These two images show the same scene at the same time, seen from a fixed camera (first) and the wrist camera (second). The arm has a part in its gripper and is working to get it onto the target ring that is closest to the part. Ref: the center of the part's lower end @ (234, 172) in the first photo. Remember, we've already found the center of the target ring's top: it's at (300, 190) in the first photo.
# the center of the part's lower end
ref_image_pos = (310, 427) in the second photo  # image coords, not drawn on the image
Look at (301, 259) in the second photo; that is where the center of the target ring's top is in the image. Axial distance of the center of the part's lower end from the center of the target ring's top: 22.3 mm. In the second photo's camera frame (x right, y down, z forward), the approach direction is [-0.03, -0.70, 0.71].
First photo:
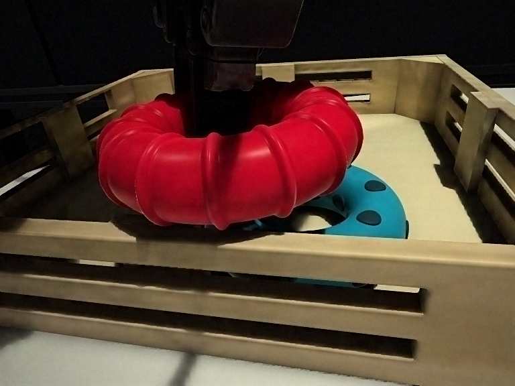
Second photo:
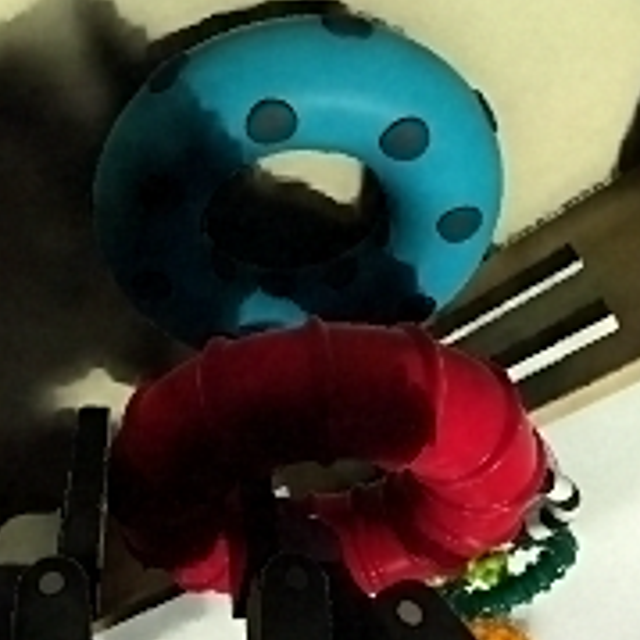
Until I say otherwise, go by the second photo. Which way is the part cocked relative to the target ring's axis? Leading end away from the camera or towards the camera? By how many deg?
towards, 1°
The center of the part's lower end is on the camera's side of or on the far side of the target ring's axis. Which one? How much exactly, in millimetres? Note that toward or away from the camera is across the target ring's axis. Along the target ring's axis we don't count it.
far side, 34.2 mm
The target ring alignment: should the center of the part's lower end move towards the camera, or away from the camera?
towards
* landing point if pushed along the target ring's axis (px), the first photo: (241, 218)
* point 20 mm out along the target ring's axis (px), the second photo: (312, 323)
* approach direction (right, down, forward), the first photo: [0.09, 0.86, 0.50]
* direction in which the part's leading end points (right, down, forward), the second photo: [-0.02, -0.71, 0.70]
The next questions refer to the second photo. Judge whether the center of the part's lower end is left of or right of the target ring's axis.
left
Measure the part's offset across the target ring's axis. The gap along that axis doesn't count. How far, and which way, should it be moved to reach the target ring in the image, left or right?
3.9 mm right
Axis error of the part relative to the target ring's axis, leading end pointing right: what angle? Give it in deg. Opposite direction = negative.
+1
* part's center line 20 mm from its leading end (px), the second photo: (320, 504)
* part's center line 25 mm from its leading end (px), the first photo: (225, 111)
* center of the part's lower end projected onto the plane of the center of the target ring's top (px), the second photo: (299, 355)
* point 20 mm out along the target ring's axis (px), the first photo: (299, 151)
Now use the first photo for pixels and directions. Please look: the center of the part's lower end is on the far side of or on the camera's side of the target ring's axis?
camera's side
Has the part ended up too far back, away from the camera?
No
